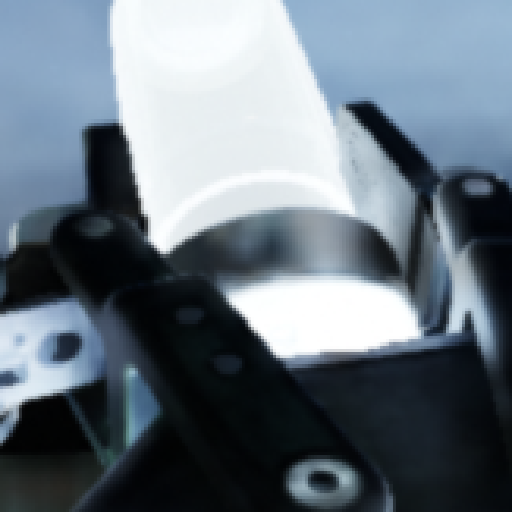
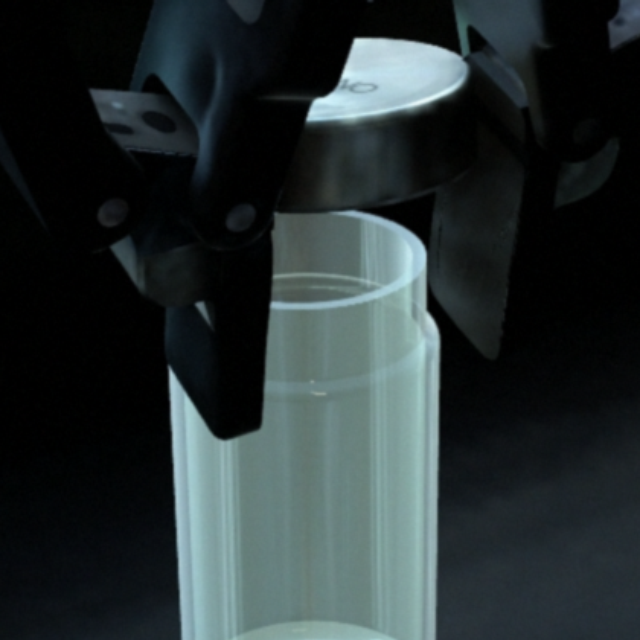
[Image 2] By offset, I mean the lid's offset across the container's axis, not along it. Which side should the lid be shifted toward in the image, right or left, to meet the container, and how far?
Left, 4.4 mm
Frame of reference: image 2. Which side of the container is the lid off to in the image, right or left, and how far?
Right, 4.4 mm
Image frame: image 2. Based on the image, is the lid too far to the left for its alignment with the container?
No
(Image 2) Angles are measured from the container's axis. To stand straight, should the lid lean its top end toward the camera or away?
toward
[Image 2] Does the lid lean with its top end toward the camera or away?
away
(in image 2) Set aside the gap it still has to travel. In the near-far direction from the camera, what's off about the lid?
It's too near the camera.
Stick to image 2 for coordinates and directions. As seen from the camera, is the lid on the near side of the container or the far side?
near
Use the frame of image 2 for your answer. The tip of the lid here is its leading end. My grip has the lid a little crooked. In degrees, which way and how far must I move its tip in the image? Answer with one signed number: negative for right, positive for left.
4°
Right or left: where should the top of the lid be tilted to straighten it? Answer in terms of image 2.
right
